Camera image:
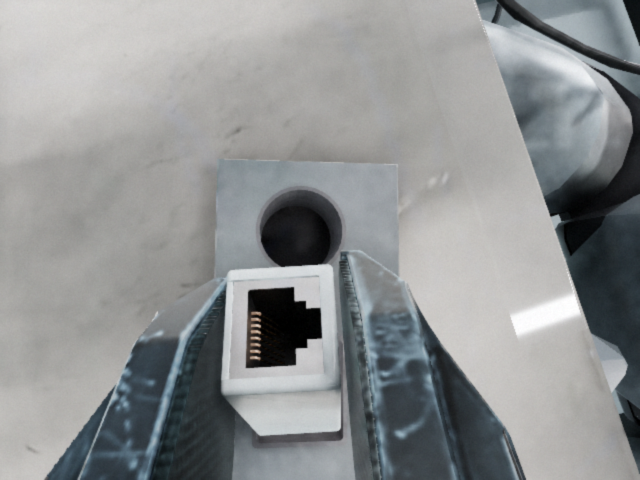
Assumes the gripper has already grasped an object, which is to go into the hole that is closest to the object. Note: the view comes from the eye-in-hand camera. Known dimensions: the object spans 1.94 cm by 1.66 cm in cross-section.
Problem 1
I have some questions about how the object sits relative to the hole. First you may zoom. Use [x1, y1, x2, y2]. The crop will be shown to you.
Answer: [180, 240, 420, 480]
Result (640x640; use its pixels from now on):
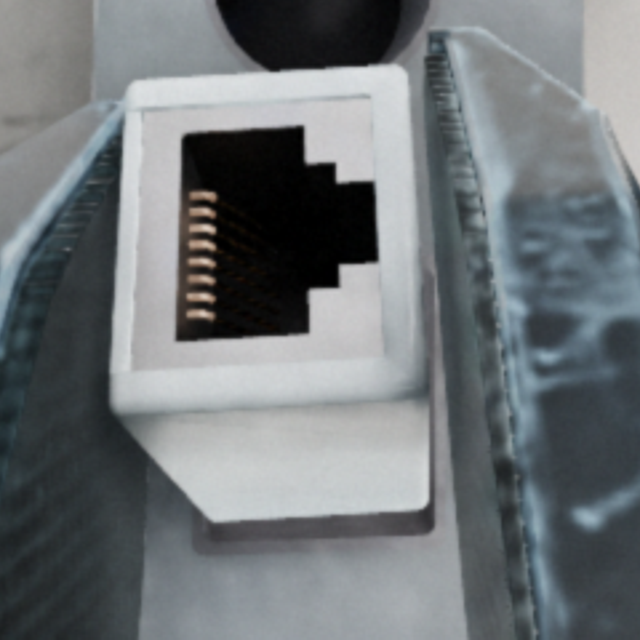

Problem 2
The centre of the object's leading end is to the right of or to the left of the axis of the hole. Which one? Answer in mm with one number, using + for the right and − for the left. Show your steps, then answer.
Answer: Leading end at [314, 385], hole at [321, 402]
Gap along the axis ≈ 7.2 mm
Pushed straight in, it lands at [309, 368]
Its miss has a component of 12.2 px to the left
Scale that way ≈ 11.88 px/mm
Offset = 12.2 / 11.88 = 1.0 mm
Answer: -1.0

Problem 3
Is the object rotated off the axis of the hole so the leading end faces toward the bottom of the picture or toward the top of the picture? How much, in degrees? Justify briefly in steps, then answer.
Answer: Leading end at [314, 385]
30 mm back along its center line: [275, 254]
If it were straight, that would be at [349, 495]
The difference has a component of 231.3 px toward the top of the picture
At about 18.21 px/mm, that's 231.3 / 18.21 = 12.7 mm
Its back end leans asin(12.7 / 30) = 25° that way, so its leading end points toward the bottom of the picture
Answer: 25 degrees down

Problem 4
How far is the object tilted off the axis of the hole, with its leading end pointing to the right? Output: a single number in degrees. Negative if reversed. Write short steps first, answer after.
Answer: Leading end at [314, 385]
30 mm back along its center line: [275, 254]
If it were straight, that would be at [349, 495]
The difference has a component of 71.8 px to the left
At about 17.74 px/mm, that's 71.8 / 17.74 = 4.0 mm
Its back end leans asin(4.0 / 30) = 8° that way, so its leading end points to the right
Answer: 8

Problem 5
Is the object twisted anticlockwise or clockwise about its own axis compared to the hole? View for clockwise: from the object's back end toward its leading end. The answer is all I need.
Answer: Anticlockwise

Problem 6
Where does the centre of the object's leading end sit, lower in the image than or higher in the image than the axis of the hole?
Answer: Higher

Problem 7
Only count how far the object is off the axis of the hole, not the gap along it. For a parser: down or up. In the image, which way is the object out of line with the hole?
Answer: up

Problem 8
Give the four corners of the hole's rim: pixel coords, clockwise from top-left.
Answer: [207, 269], [434, 267], [435, 534], [203, 542]

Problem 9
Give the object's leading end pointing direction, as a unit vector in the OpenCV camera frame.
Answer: [0.04, 0.52, 0.86]

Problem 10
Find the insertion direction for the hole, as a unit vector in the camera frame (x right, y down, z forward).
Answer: [-0.11, 0.11, 0.99]

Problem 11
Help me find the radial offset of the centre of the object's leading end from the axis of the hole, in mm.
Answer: 3.0
